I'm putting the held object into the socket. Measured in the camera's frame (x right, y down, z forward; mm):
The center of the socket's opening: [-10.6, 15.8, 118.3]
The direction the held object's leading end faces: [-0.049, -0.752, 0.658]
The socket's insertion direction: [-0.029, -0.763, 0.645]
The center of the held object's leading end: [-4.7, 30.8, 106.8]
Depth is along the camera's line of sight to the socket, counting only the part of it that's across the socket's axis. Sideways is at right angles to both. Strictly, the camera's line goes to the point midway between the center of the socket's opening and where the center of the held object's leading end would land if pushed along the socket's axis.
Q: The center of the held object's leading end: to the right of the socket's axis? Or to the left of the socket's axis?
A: right
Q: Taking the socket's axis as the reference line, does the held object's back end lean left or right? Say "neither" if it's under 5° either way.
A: neither
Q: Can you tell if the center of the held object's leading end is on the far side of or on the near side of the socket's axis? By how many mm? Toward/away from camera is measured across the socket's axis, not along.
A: 1 mm to the far side
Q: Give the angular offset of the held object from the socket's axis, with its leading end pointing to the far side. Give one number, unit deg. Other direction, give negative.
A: 1.1
